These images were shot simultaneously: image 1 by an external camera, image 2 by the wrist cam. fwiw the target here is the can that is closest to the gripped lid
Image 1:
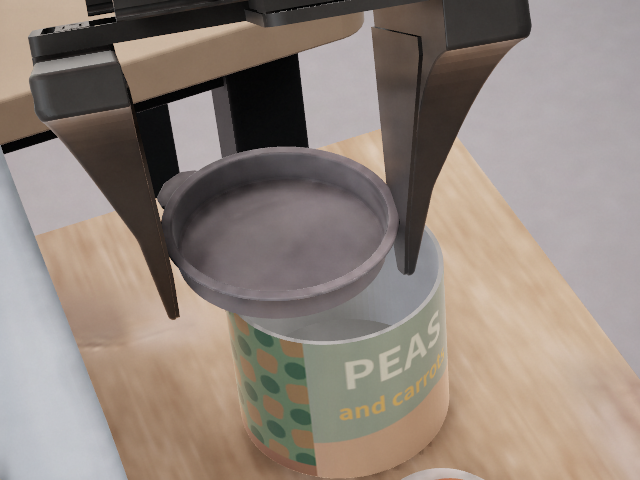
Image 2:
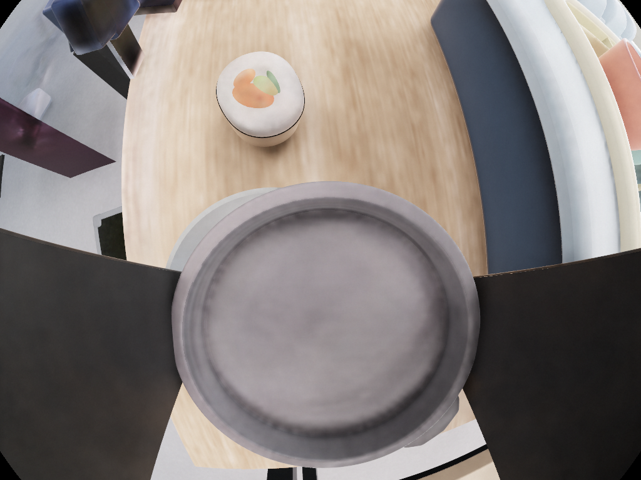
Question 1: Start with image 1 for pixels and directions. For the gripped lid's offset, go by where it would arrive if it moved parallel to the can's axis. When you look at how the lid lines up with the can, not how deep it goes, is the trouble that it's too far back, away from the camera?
Yes

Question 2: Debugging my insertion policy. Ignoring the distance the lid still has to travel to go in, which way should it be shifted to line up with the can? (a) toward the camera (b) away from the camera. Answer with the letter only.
a

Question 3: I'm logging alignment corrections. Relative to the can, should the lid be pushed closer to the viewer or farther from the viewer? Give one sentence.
It should be pushed closer to the viewer.

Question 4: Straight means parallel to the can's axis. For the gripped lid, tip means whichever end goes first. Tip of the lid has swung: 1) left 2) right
1

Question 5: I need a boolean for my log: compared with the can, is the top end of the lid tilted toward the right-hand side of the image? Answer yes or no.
yes

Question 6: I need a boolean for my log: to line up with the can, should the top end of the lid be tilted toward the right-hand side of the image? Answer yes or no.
no

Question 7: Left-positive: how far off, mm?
13 mm
